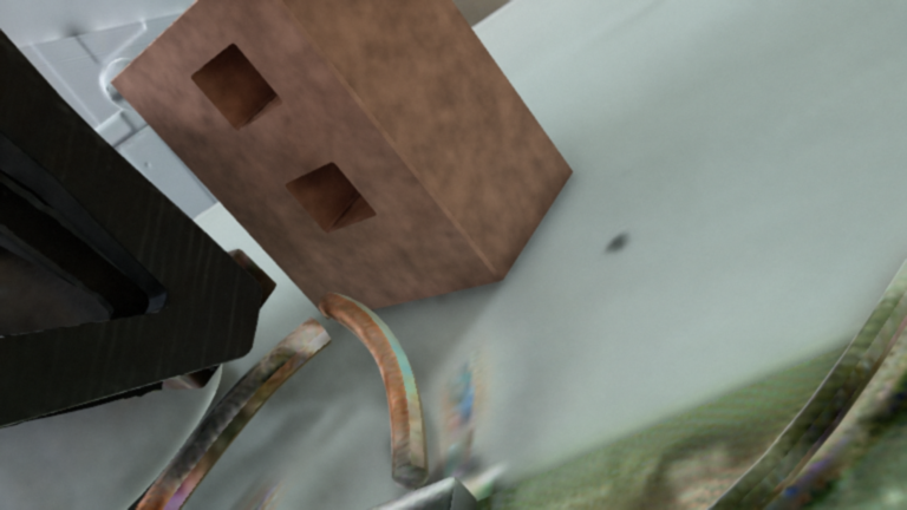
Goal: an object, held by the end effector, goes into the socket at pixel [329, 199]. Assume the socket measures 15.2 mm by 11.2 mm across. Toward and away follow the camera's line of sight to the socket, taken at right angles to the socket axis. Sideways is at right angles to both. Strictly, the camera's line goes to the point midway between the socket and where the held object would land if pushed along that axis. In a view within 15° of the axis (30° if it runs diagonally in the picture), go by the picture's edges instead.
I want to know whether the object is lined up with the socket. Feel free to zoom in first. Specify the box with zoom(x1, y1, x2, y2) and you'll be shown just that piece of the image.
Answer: zoom(140, 110, 390, 360)
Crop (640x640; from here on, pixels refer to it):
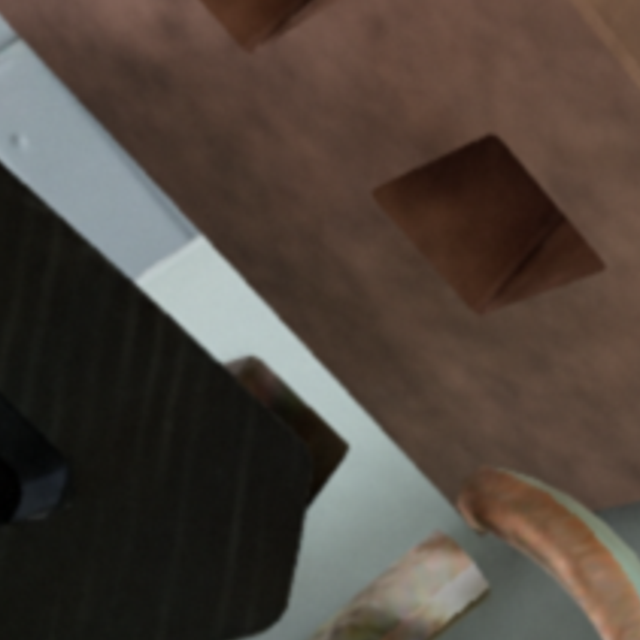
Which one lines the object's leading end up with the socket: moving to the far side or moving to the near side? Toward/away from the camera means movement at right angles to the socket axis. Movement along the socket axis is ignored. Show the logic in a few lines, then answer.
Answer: Leading end at [258, 410], socket at [485, 229]
Gap along the axis ≈ 16.3 mm
Pushed straight in, it lands at [410, 246]
Its miss has a component of 62.5 px to the far side
Scale that way ≈ 8.18 px/mm
Offset = 62.5 / 8.18 = 7.6 mm
Answer: near side
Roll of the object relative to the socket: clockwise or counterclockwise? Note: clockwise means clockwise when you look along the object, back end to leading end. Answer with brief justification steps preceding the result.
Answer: Across its leading end, its midline runs from [209, 363] to [306, 456]
Matched to the socket, that would run from [207, 364] to [307, 456]
So it's rolled about 3° clockwise
Answer: clockwise
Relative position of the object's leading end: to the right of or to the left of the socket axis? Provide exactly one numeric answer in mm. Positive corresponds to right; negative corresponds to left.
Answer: -2.8
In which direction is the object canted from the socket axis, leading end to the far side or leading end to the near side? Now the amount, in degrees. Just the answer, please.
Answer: 1° to the near side
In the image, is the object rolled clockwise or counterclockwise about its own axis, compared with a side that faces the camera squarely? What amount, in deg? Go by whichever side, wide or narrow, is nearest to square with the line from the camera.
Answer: 18° clockwise
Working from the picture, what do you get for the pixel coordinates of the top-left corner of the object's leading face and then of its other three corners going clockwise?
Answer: [162, 377], [259, 348], [358, 445], [257, 467]
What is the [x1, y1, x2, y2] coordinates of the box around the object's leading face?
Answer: [162, 348, 358, 467]
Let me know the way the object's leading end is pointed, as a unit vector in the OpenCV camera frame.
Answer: [0.43, -0.72, 0.55]
